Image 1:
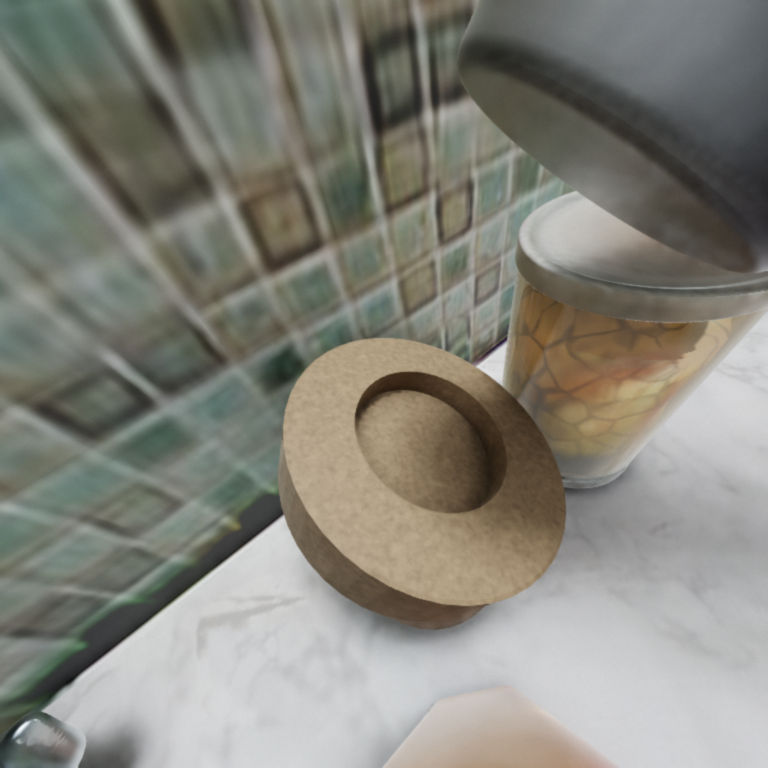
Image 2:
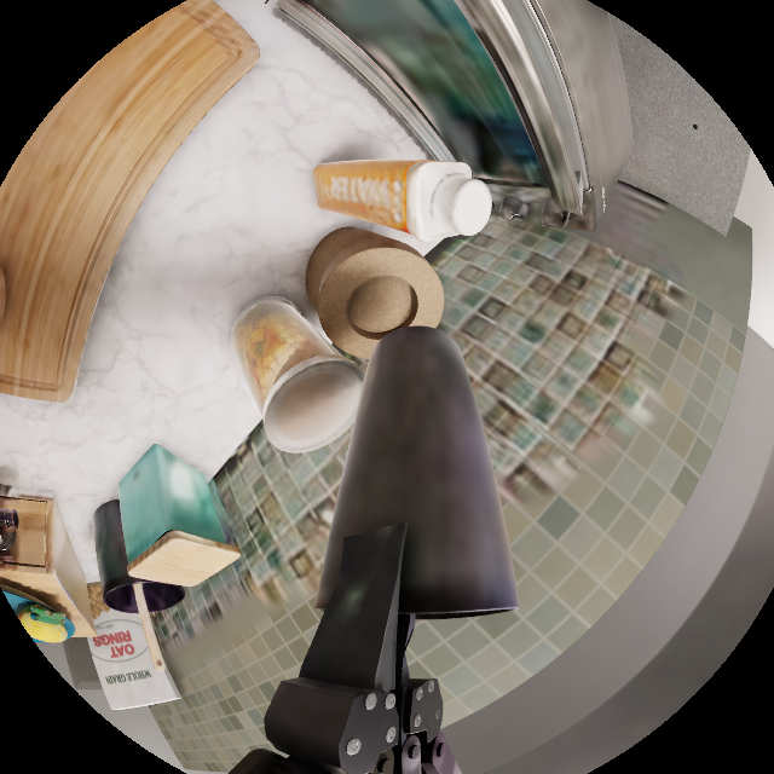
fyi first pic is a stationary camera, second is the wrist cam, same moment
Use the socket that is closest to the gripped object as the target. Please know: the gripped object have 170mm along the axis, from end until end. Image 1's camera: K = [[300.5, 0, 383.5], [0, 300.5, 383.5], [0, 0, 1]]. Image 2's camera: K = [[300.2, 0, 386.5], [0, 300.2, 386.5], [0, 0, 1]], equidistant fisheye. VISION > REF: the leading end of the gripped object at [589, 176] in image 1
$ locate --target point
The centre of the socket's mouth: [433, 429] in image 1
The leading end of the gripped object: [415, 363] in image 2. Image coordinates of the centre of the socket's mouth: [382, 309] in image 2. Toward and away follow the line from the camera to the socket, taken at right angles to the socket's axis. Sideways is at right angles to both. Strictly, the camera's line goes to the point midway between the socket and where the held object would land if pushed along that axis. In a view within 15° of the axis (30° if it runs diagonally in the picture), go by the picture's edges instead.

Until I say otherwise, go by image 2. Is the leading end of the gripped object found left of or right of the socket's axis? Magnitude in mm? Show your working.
Leading end at [415, 363], socket at [382, 309]
Gap along the axis ≈ 101.6 mm
Pushed straight in, it lands at [393, 302]
Its miss has a component of 12.8 px right
Scale that way ≈ 0.97 px/mm
Offset = 12.8 / 0.97 = 13.2 mm
=> Right, 13.2 mm
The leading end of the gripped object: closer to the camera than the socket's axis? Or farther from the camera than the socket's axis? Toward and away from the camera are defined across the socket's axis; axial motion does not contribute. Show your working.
Image 2: leading end at [415, 363], socket at [382, 309]
Image 1: leading end at [589, 176], socket at [433, 429]
Let g be the gap along the axis, d the offset away from image 2's camera, and s the offset to the right in image 2
s ≈ 13.2 mm
In image 2 it looks 46.2 mm out along the axis: 0.49 g + 0.87 d - 0.04 s = 46.2
In image 1 it looks 61.7 mm out along the axis: 0.7 g + 0.39 d - 0.6 s = 61.7
Solving: g = 101.3 mm, d = -3.4 mm
=> Closer
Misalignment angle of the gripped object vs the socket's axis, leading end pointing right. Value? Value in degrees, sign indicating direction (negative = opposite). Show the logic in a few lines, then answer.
Leading end at [415, 363]
50 mm back along its center line: [416, 414]
If it were straight, that would be at [431, 412]
The difference has a component of 15.0 px left
At about 1.56 px/mm, that's 15.0 / 1.56 = 9.6 mm
Its tail end leans asin(9.6 / 50) = 11° that way, so its leading end points right
=> 11
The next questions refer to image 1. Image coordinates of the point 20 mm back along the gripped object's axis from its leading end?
[693, 50]
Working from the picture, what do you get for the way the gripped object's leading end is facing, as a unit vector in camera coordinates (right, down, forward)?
[-0.47, 0.65, 0.60]
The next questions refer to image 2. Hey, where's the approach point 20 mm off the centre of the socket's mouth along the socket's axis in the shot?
[385, 318]
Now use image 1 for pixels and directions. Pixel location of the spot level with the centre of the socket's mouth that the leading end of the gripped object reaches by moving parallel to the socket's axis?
[413, 441]
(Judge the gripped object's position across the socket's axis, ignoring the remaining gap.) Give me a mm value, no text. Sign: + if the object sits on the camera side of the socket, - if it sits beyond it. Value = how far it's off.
12.9
